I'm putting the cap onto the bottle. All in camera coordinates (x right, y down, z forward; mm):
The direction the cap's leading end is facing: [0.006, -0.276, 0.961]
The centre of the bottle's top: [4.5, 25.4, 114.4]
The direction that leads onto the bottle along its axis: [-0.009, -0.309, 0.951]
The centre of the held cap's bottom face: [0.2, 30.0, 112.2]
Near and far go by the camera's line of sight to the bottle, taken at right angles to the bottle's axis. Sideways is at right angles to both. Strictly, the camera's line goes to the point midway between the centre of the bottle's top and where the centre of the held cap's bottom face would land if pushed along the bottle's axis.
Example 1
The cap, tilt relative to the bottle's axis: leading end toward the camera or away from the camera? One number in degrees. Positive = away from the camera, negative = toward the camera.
2.0

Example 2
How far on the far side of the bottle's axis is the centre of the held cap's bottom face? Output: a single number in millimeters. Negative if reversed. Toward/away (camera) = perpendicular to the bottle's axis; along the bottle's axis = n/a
3.5

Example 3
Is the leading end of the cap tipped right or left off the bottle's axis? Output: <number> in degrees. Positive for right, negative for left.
0.8

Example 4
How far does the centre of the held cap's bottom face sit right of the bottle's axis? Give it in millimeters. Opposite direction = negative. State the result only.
-4.5
